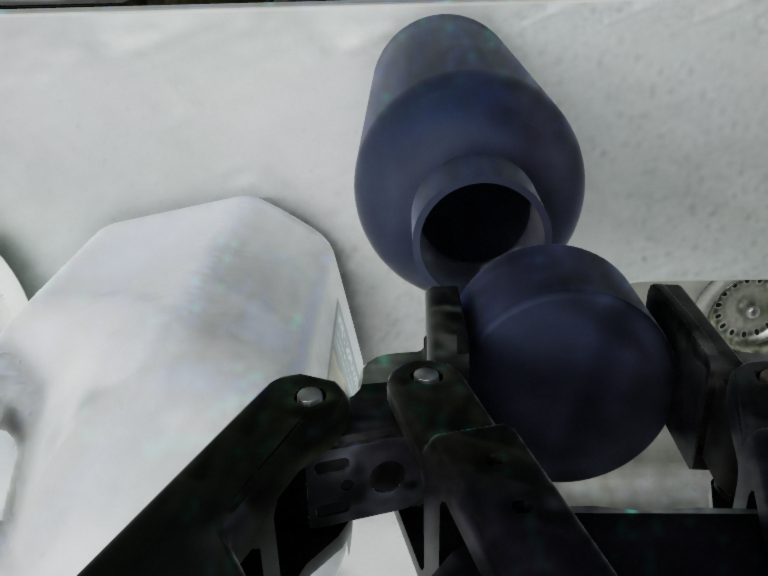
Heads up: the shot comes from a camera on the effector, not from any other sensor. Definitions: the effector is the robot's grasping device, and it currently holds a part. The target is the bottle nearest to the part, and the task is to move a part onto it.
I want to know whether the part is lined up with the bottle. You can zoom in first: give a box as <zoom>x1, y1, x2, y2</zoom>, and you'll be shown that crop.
<zoom>320, 100, 690, 470</zoom>
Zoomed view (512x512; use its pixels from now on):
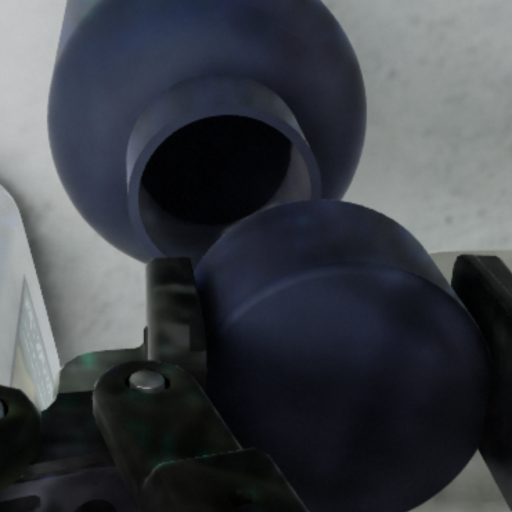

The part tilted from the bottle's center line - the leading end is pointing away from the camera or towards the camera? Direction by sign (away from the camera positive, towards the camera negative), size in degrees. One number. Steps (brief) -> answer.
Leading end at [310, 320]
20 mm back along its center line: [332, 380]
If it were straight, that would be at [332, 385]
The difference has a component of 4.7 px towards the camera
At about 5.89 px/mm, that's 4.7 / 5.89 = 0.8 mm
Its rear end leans asin(0.8 / 20) = 2° that way, so its leading end points away from the camera
=> +2

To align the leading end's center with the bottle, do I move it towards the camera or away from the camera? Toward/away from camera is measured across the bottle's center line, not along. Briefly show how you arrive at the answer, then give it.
Leading end at [310, 320], bottle at [224, 197]
Gap along the axis ≈ 35.0 mm
Pushed straight on, it lands at [280, 234]
Its miss has a component of 51.6 px away from the camera
Scale that way ≈ 4.85 px/mm
Offset = 51.6 / 4.85 = 10.6 mm
=> towards
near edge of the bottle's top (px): [196, 108]
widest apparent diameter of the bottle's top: 197 px
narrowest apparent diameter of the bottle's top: 178 px
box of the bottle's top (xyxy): [128, 105, 321, 283]
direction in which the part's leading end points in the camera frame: [0.03, -0.38, 0.92]
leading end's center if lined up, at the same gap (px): [244, 278]
